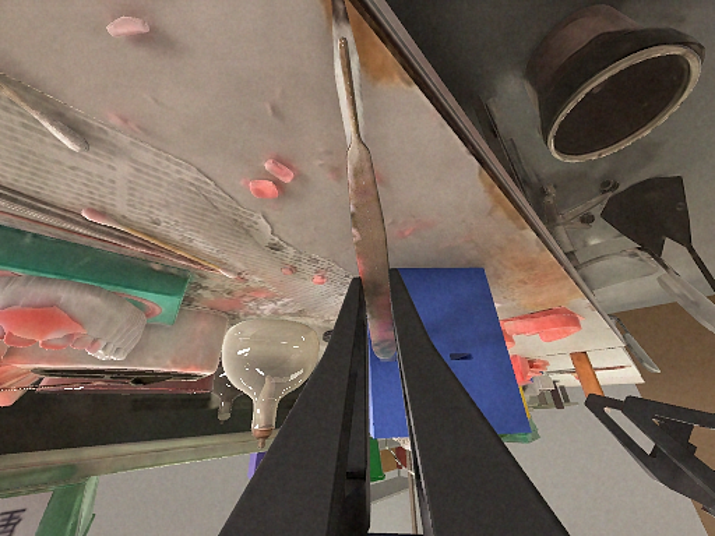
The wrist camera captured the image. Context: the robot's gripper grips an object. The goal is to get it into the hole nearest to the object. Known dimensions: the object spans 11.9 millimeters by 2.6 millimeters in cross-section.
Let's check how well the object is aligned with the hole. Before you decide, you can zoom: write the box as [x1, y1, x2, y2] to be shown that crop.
[330, 280, 470, 420]
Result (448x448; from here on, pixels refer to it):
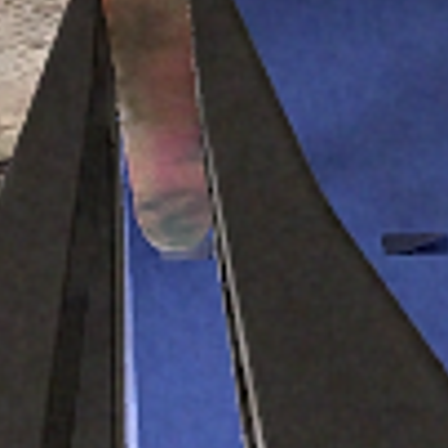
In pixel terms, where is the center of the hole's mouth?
(196, 249)
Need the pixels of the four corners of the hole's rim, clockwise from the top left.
(158, 239), (232, 238), (234, 259), (160, 261)
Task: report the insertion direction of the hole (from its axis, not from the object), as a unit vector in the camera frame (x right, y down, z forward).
[-0.03, 0.47, 0.88]
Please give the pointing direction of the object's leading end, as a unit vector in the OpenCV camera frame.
[0.14, 0.72, 0.67]
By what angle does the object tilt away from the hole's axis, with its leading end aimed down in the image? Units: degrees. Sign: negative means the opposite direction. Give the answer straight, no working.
+19
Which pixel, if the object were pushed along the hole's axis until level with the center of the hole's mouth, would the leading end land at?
(175, 250)
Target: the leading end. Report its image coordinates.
(178, 246)
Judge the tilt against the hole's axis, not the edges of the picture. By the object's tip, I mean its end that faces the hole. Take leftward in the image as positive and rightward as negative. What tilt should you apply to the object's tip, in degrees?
10°
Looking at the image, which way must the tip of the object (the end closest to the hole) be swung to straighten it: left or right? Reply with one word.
left
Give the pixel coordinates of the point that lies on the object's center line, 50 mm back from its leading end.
(152, 48)
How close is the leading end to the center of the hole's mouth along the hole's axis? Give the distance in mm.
Hard to tell from nearly end-on: about 0 to 15 mm. A side view would help.
